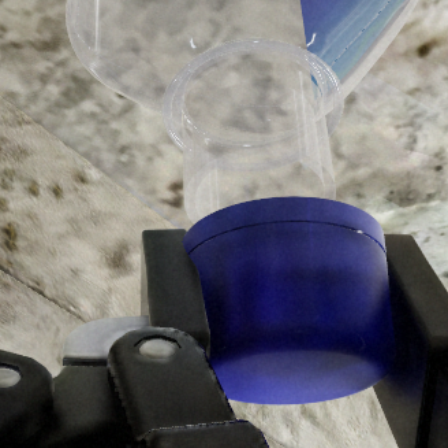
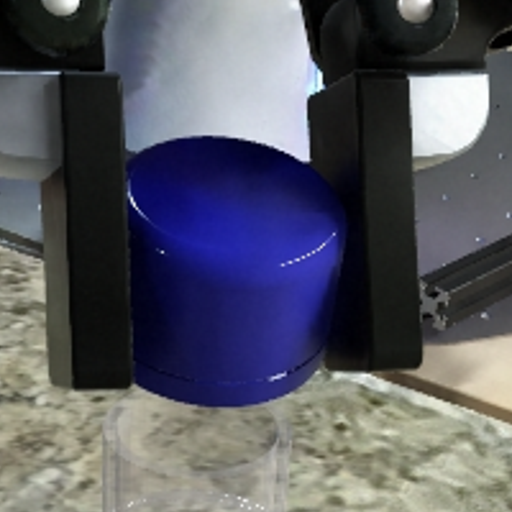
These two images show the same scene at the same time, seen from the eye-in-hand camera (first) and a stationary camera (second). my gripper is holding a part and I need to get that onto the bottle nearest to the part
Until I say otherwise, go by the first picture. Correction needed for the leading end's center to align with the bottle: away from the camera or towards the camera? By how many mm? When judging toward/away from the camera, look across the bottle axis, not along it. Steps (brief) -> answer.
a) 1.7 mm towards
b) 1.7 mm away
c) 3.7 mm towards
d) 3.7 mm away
The first picture: leading end at [281, 242], bottle at [259, 199]
The second picture: leading end at [210, 330], bottle at [198, 427]
Let g be the gap along the axis, d the offset away from the first picture's camera, and s the offset to the right in the first picture
s ≈ 2.9 mm
In the first picture it looks 7.0 mm out along the axis: 0.76 g + 0.64 d - 0.01 s = 7.0
In the second picture it looks 13.0 mm out along the axis: 0.86 g - 0.47 d + 0.21 s = 13.0
Solving: g = 12.4 mm, d = -3.7 mm
Final answer: d

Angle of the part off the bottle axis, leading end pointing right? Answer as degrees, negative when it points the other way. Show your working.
Leading end at [281, 242]
20 mm back along its center line: [290, 366]
If it were straight, that would be at [292, 353]
The difference has a component of 3.1 px left
At about 6.95 px/mm, that's 3.1 / 6.95 = 0.4 mm
Its rear end leans asin(0.4 / 20) = 1° that way, so its leading end points right
Final answer: 1

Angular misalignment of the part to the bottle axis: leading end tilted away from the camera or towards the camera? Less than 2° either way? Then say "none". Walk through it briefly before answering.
Leading end at [281, 242]
20 mm back along its center line: [290, 366]
If it were straight, that would be at [292, 353]
The difference has a component of 15.4 px away from the camera
At about 3.65 px/mm, that's 15.4 / 3.65 = 4.2 mm
Its rear end leans asin(4.2 / 20) = 12° that way, so its leading end points towards the camera
Final answer: towards
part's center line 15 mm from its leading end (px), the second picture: [222, 239]
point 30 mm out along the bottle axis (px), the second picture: [207, 221]
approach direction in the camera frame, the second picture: [-0.09, 0.87, 0.49]
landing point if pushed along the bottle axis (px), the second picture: [206, 410]
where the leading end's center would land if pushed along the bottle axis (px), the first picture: [275, 183]

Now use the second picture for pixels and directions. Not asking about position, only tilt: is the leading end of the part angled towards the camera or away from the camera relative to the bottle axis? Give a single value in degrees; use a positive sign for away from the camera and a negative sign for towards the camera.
12

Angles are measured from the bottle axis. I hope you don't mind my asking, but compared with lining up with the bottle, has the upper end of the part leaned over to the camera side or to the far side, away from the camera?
Camera side
